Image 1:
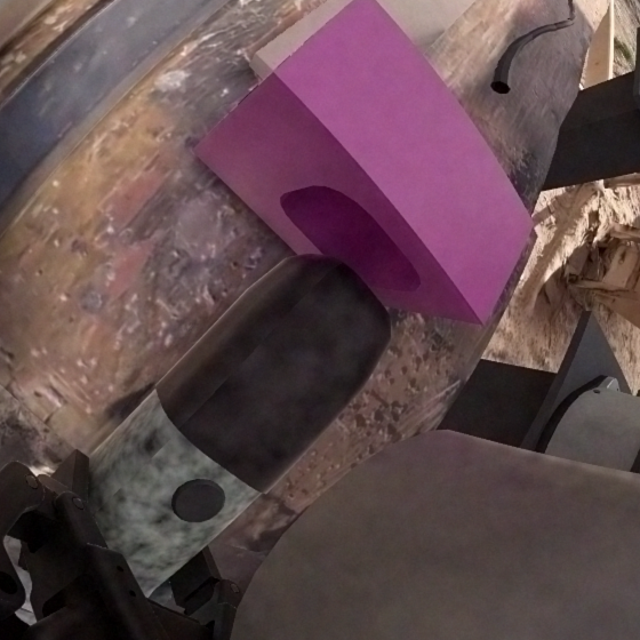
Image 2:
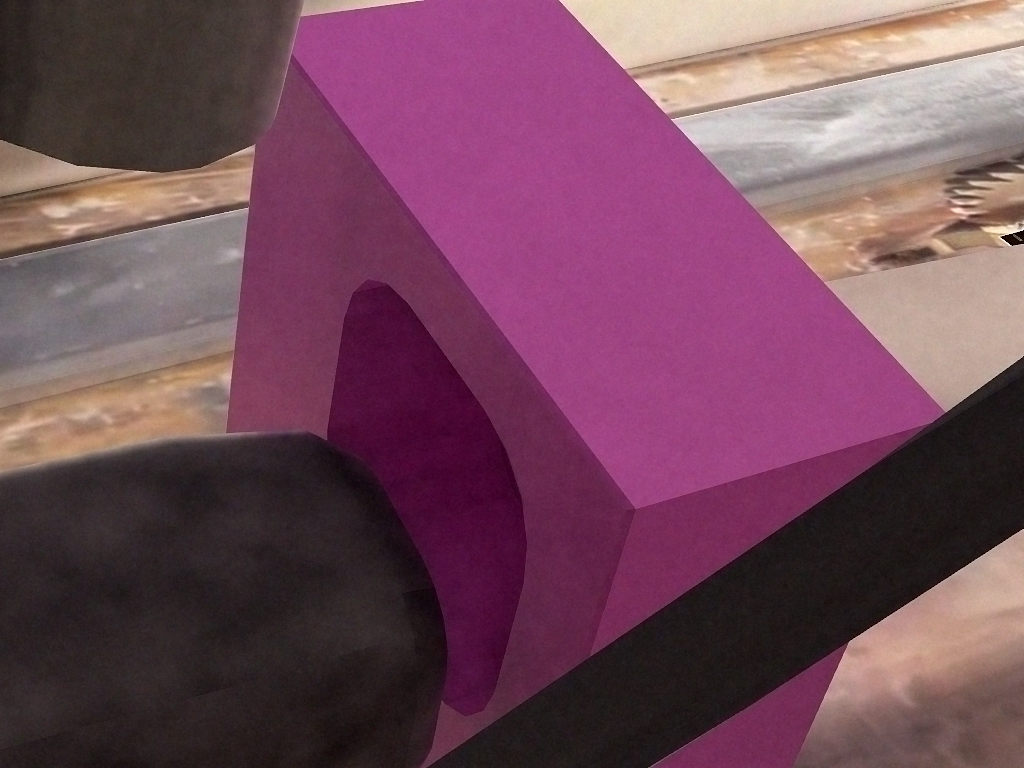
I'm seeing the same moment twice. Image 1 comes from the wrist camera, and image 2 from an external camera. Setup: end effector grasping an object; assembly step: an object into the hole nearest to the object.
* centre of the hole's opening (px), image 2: (416, 499)
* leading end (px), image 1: (346, 288)

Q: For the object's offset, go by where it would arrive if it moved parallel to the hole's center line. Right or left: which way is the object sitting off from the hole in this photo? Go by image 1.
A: right

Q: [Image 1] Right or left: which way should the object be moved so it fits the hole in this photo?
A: left
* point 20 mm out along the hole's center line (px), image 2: (303, 529)
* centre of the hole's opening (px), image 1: (346, 242)
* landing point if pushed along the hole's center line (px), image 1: (362, 265)
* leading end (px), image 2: (384, 609)
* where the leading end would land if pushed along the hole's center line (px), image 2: (456, 587)
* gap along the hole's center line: 12.8 mm

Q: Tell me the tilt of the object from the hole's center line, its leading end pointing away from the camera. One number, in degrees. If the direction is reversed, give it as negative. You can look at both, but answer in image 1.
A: 0

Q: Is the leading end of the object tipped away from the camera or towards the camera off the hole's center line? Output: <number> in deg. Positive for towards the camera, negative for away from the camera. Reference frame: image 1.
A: 0
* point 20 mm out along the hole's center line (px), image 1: (319, 278)

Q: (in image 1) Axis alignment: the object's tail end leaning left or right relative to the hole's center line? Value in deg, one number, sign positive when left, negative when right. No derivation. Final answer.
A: 4

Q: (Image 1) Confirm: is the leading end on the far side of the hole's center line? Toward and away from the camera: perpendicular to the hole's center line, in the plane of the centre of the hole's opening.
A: yes

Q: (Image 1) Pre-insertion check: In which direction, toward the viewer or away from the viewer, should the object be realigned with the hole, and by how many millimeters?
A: Toward the viewer, 11.5 mm

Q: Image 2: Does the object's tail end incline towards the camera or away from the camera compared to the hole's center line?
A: away
